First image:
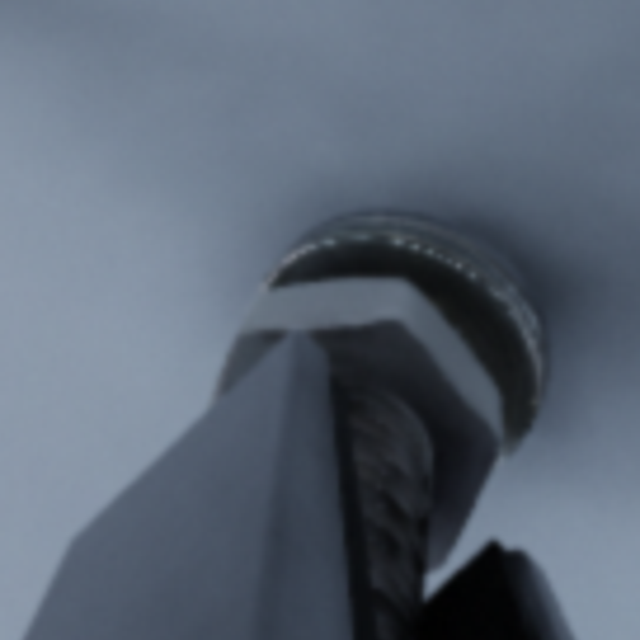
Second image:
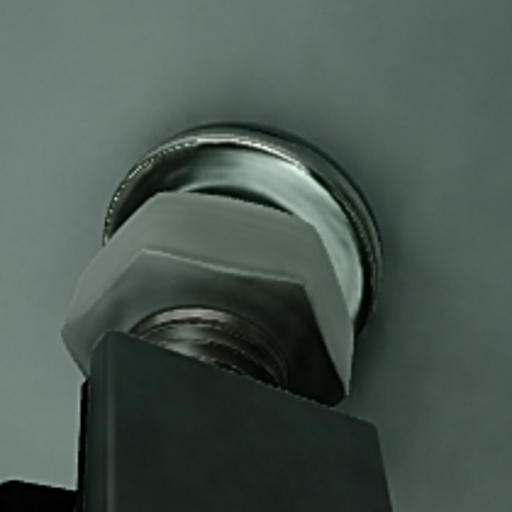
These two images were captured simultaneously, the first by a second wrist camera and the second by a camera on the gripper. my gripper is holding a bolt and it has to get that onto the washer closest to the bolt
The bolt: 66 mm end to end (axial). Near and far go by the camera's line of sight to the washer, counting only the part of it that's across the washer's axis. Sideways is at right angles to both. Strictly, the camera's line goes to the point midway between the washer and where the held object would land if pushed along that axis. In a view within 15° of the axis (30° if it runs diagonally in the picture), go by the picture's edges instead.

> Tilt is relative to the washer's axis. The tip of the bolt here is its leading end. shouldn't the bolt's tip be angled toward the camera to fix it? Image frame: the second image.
no
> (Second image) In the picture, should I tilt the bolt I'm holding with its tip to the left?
No
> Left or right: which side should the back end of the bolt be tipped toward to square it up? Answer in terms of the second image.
Left
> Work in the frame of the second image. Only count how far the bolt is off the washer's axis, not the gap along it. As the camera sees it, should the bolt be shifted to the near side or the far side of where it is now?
the far side
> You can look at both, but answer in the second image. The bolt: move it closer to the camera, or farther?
Farther
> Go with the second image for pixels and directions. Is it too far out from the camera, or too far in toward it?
Too far in toward the camera, 2.4 mm.
